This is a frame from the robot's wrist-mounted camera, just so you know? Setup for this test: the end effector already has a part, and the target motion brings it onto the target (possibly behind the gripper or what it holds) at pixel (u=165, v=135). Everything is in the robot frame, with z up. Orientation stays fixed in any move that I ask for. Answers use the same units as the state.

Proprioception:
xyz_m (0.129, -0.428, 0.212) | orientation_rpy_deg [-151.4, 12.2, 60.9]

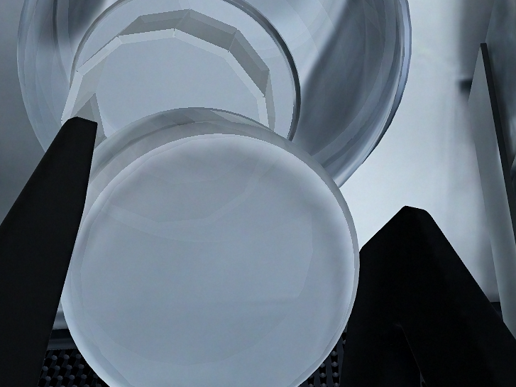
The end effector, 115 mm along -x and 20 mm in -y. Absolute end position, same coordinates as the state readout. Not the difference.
(0.014, -0.448, 0.212)
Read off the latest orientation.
[-151.4, 12.2, 60.9]
